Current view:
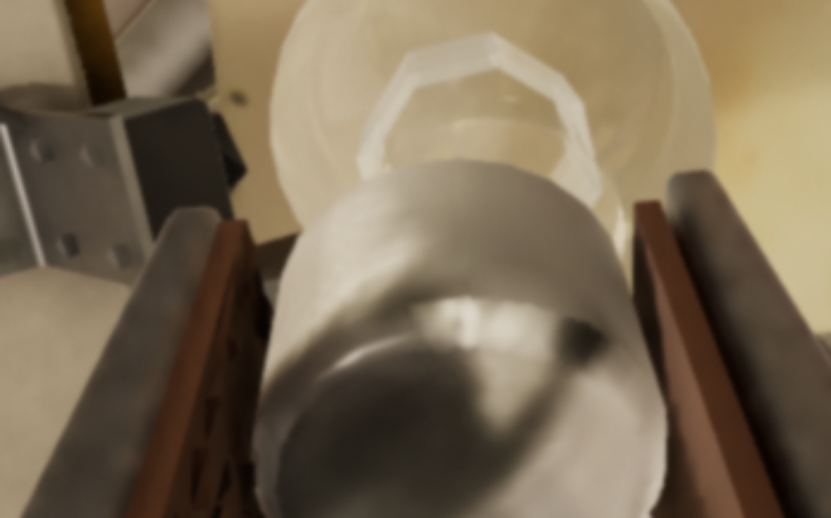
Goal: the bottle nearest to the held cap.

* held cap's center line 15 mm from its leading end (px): (461, 435)
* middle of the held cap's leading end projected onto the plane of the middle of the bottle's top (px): (451, 249)
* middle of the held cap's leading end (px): (454, 308)
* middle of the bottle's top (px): (479, 175)
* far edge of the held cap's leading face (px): (467, 435)
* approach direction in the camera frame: [-0.05, -0.24, 0.97]
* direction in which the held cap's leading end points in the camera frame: [-0.07, -0.48, 0.87]

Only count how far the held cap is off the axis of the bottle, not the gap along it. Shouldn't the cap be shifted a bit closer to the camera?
Yes

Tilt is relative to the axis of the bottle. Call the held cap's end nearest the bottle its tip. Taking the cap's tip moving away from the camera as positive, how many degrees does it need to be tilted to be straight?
15°

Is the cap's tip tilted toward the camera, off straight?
Yes.
